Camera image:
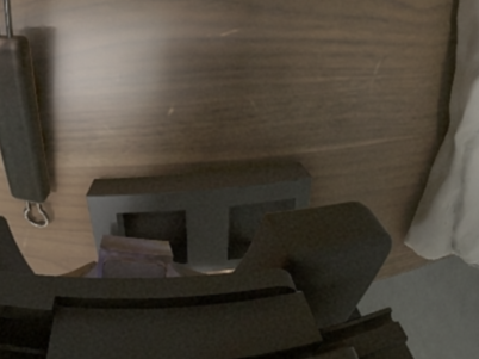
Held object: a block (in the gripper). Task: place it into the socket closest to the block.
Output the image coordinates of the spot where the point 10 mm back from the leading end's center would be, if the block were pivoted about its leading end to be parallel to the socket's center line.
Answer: (128, 280)

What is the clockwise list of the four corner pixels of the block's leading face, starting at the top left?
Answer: (102, 233), (168, 241), (158, 297), (95, 290)

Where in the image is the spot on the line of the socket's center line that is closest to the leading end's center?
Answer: (151, 252)

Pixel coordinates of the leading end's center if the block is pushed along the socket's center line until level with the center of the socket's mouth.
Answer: (133, 254)

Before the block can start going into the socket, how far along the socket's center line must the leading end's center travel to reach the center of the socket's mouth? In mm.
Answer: 10.6 mm

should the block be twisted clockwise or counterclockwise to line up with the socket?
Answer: counterclockwise

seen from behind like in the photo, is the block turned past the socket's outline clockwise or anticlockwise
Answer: clockwise

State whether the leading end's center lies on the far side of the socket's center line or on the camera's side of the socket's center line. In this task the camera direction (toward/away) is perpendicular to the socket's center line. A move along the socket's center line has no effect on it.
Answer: far side

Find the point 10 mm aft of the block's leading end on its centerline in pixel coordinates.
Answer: (131, 275)

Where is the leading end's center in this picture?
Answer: (131, 267)

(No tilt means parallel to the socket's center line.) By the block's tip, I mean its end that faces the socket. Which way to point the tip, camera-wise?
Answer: Toward the camera.

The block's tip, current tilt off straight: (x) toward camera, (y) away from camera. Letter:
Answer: y

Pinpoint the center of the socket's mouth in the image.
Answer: (153, 239)
